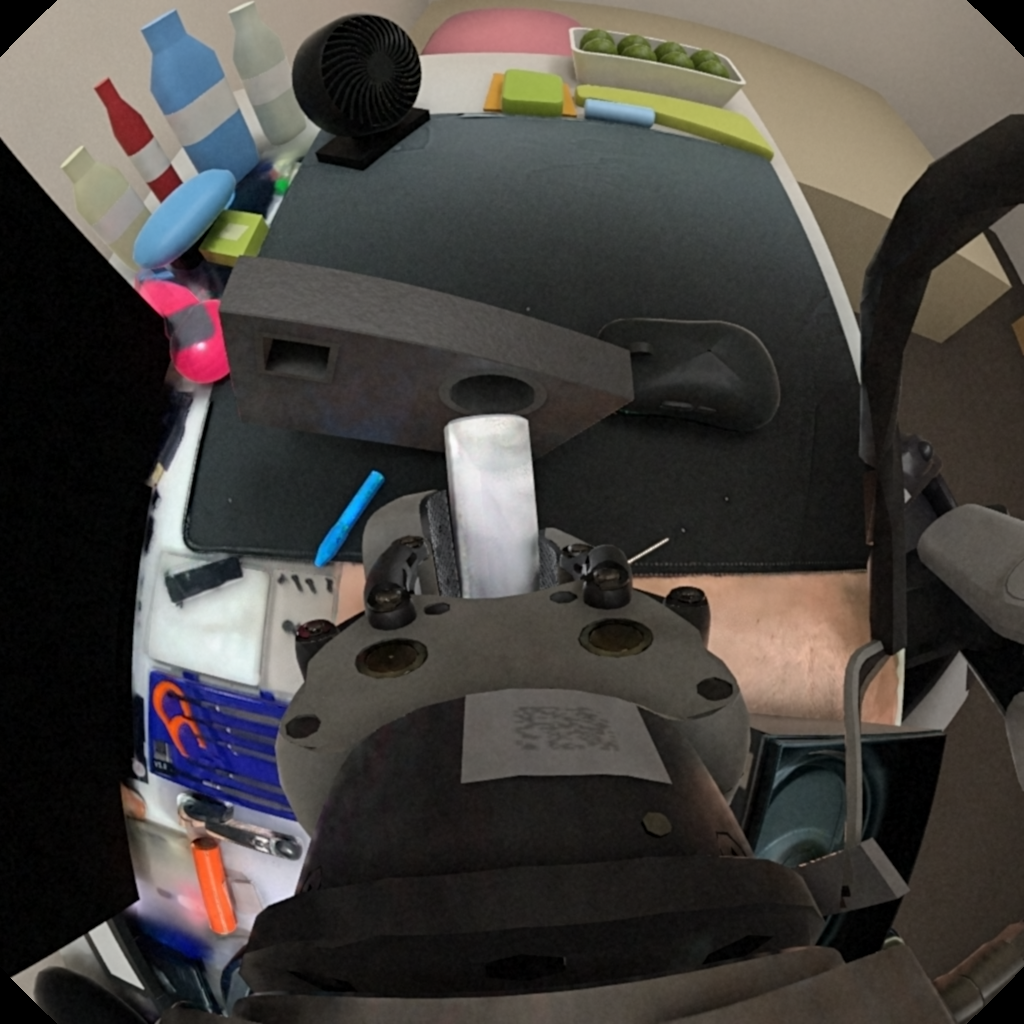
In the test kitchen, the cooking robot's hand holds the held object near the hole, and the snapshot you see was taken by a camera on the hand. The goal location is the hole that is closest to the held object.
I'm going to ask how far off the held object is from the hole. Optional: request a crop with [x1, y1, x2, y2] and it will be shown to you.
[350, 270, 660, 580]
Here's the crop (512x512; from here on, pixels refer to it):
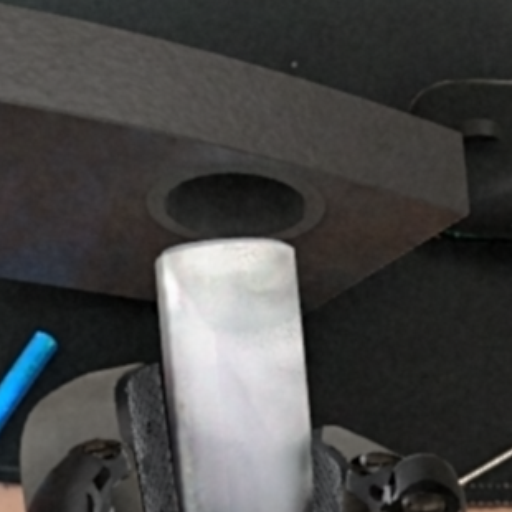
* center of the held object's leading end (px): [223, 246]
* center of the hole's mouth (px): [235, 207]
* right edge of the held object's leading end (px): [287, 241]
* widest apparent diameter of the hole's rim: 144 px
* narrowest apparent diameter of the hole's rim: 66 px
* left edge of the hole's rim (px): [163, 205]
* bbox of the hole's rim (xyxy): [163, 172, 307, 238]
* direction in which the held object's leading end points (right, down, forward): [-0.09, -1.00, -0.02]
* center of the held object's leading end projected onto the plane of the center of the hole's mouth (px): [225, 211]
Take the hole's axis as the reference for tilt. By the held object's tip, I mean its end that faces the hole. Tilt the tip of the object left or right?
Right
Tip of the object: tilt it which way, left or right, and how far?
7° to the right
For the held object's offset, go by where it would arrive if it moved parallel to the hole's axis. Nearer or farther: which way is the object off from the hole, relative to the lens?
Farther
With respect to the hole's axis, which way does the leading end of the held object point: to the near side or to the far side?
near side
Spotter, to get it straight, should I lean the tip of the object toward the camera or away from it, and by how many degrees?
Away from the camera, 14°
